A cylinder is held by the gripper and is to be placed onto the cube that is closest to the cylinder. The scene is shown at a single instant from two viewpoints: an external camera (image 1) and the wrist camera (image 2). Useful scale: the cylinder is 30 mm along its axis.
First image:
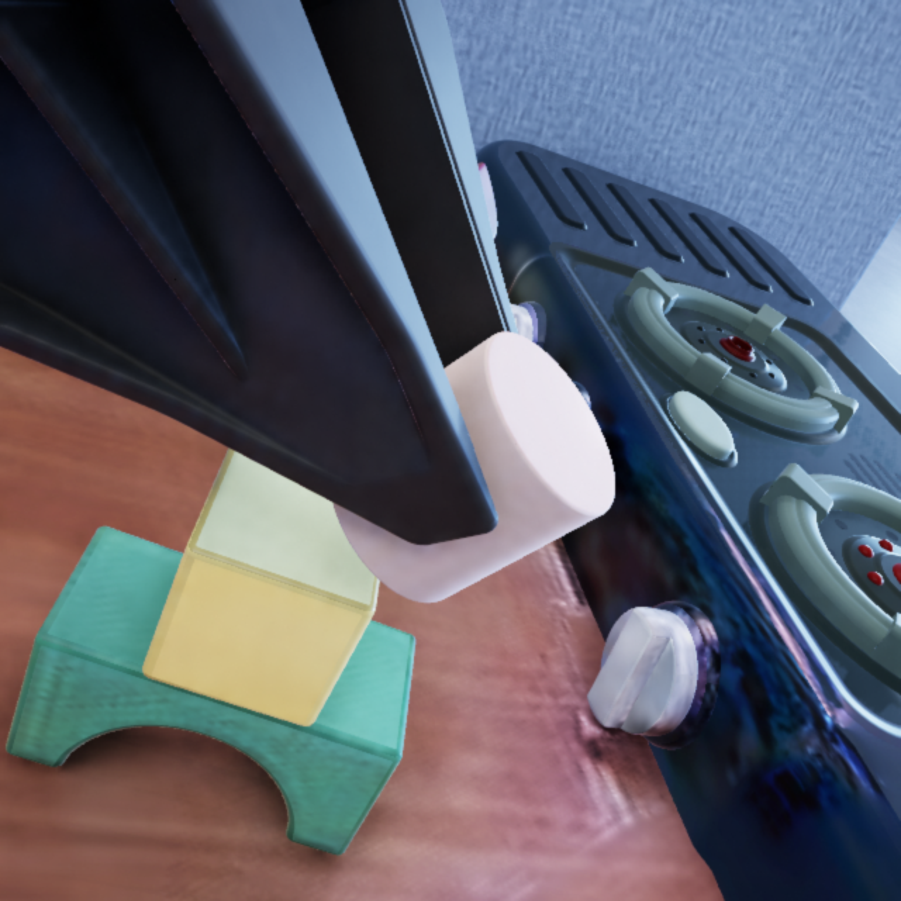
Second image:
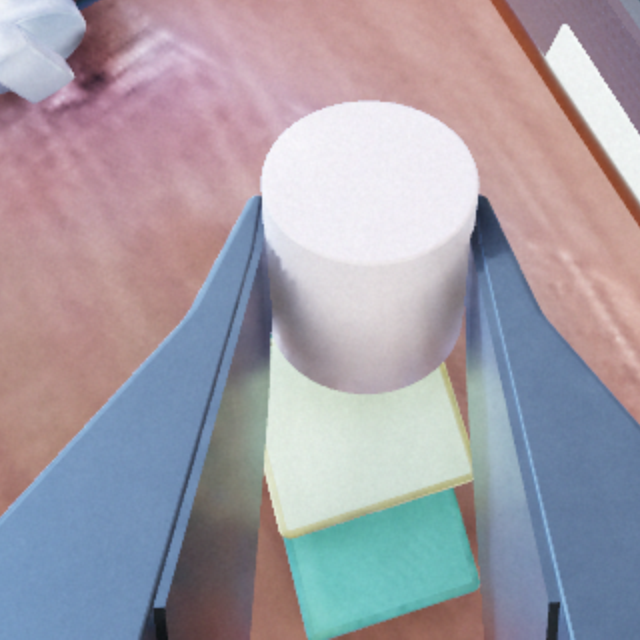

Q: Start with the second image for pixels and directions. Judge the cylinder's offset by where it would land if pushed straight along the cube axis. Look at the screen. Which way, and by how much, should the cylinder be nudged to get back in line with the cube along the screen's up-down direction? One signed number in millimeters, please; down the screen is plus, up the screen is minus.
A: +13.7 mm

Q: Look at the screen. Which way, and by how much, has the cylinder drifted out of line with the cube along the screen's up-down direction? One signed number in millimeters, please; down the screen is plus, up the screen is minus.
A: -13.7 mm

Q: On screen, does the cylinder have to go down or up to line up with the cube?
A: Down

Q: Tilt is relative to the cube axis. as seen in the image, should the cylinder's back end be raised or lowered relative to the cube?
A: it should be lowered.

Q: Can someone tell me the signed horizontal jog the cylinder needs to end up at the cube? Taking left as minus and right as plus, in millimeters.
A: -1.0 mm

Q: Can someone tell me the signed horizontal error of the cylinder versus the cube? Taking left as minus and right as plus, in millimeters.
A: +1.0 mm

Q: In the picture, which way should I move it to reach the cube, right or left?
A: left
